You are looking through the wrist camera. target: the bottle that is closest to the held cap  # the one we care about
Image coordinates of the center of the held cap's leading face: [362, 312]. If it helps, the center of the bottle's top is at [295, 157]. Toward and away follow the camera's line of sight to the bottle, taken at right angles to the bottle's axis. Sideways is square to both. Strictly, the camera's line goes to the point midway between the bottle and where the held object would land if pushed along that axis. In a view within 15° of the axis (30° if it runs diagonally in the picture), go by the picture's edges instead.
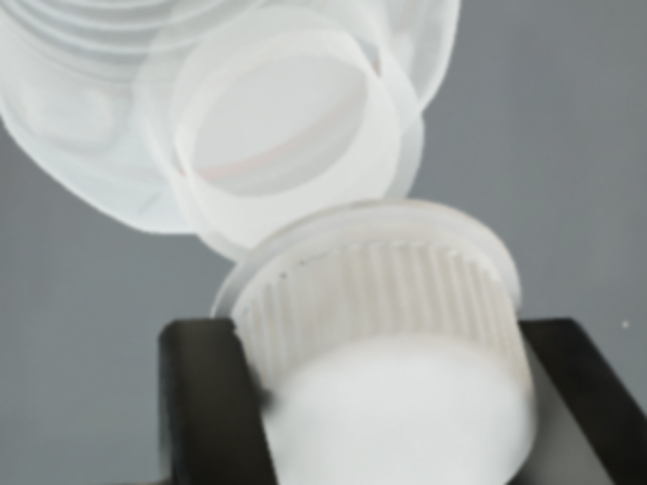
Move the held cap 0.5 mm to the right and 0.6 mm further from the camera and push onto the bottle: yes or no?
No. Tilt the held cap's rear end 10° to the right and 12° nearer to the camera, pivoting on its leading end. Then make that move, and slide it straight on.
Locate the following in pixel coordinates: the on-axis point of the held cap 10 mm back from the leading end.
[378, 395]
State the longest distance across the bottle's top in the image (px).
219 px
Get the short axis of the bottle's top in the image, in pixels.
189 px
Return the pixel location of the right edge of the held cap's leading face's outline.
[513, 259]
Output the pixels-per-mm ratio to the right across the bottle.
10.0
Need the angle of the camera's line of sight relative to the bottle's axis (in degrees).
28°
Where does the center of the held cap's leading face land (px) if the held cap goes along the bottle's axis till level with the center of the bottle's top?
[288, 155]
